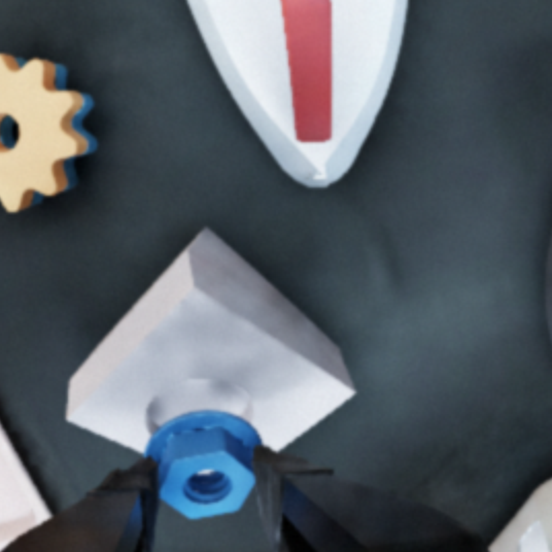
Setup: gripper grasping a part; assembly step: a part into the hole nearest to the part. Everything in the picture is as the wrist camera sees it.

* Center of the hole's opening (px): [199, 417]
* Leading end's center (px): [203, 456]
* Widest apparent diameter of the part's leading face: 120 px
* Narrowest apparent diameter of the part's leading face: 87 px
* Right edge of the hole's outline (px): [254, 409]
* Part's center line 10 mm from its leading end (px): [206, 481]
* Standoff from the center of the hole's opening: 21 mm
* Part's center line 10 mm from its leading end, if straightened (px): [207, 485]
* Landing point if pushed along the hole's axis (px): [196, 400]

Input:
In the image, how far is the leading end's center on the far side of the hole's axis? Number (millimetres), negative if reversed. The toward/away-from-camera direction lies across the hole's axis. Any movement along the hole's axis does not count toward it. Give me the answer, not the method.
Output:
-8

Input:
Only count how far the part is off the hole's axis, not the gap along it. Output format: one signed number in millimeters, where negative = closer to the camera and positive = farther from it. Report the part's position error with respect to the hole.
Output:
-8

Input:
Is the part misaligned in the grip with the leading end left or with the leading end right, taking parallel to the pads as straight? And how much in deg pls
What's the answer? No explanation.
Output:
0 degrees

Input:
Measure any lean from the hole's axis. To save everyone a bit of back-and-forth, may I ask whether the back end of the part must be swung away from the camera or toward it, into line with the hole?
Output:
Away

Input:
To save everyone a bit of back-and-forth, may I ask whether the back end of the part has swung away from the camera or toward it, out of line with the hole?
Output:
Toward
